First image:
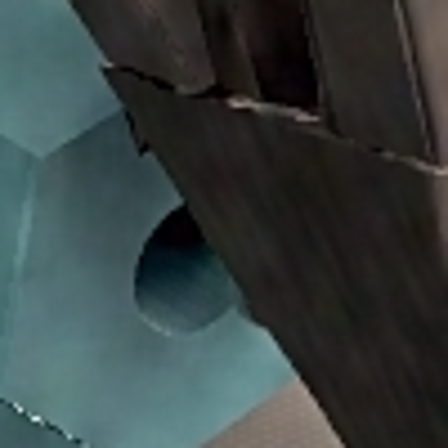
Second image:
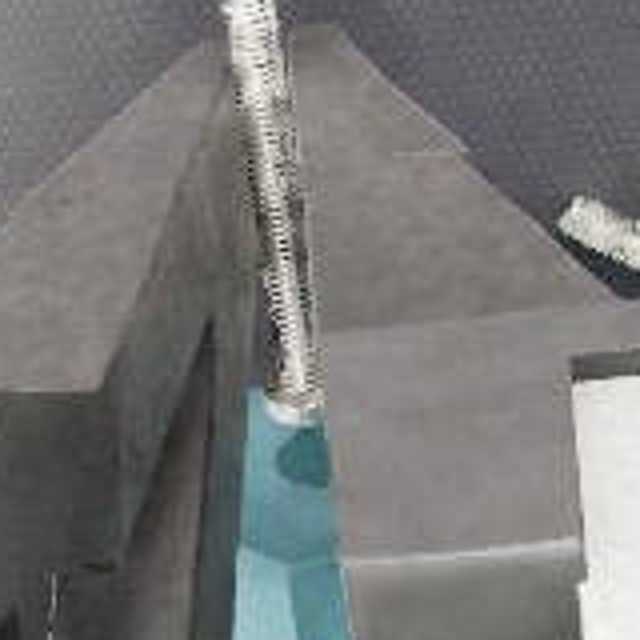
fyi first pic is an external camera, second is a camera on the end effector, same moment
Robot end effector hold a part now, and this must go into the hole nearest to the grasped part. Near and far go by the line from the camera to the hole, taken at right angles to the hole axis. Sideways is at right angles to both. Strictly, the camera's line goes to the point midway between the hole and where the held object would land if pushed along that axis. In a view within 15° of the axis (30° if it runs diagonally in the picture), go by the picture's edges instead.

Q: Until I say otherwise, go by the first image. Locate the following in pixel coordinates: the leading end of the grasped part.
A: [260, 266]
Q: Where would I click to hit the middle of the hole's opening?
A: [196, 265]
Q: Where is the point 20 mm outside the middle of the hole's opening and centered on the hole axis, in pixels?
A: [399, 392]
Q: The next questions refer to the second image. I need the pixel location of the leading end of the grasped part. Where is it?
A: [309, 411]
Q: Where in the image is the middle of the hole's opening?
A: [335, 453]
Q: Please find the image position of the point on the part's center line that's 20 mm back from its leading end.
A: [276, 192]
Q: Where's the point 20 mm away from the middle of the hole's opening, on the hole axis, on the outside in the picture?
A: [301, 232]
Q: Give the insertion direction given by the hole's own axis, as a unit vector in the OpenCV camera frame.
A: [0.13, 0.92, 0.36]
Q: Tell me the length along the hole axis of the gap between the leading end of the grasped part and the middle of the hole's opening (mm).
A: 5.0
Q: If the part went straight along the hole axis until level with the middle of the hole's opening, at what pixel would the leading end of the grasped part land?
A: [318, 466]
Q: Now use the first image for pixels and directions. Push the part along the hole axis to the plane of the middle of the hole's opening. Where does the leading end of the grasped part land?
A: [213, 238]
